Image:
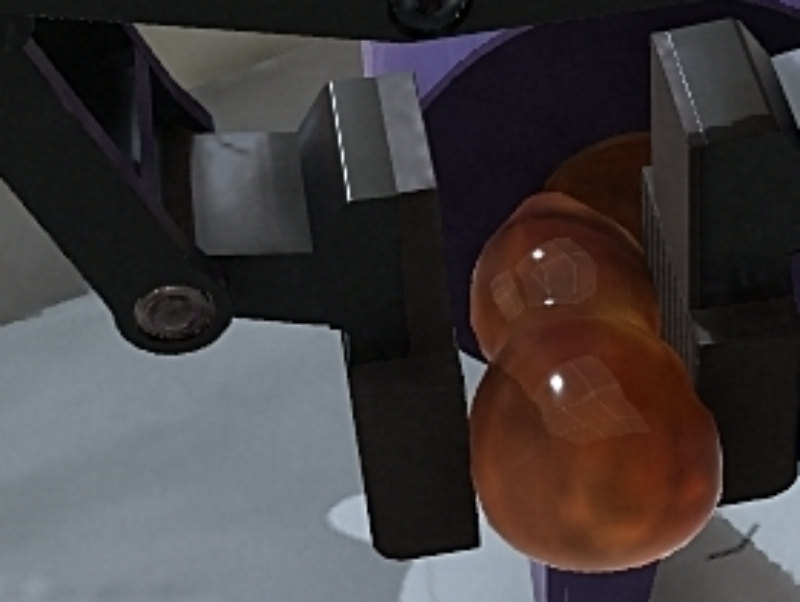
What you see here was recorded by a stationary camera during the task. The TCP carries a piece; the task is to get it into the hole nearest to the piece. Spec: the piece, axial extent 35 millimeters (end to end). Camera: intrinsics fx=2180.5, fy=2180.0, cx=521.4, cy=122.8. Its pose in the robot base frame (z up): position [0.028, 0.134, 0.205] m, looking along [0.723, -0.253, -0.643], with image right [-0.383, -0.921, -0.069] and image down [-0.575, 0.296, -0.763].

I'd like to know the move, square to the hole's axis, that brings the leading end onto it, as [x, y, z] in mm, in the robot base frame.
[-2.2, -7.7, -1.7]
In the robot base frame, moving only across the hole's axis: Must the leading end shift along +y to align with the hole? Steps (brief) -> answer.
Move right ≈ 7.8 mm, along [-0.28, -0.95, 0.10]
Move to the far side ≈ 2.5 mm, along [-0.03, -0.10, -0.99]
y: 7.8 × -0.95 + 2.5 × -0.1 = -7.7 mm
Answer: No
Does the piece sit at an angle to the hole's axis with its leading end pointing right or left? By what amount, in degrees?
Left, 1°
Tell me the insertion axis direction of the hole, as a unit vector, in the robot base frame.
[0.96, -0.28, 0.00]
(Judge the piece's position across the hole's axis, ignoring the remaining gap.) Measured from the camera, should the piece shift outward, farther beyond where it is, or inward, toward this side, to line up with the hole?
Outward
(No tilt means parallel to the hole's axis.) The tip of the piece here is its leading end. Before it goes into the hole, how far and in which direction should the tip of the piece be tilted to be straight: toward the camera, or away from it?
2° toward the camera
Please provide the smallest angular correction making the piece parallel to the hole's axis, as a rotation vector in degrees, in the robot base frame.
[0, -2, -1]
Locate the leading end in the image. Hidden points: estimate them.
(546, 204)
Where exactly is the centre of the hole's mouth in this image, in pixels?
(646, 207)
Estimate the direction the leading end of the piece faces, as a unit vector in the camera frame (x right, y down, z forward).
[-0.12, -0.61, 0.78]
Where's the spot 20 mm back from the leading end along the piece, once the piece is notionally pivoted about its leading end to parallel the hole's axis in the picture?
(579, 385)
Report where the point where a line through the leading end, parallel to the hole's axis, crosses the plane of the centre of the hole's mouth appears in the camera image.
(546, 204)
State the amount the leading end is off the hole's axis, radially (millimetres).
8.2 mm
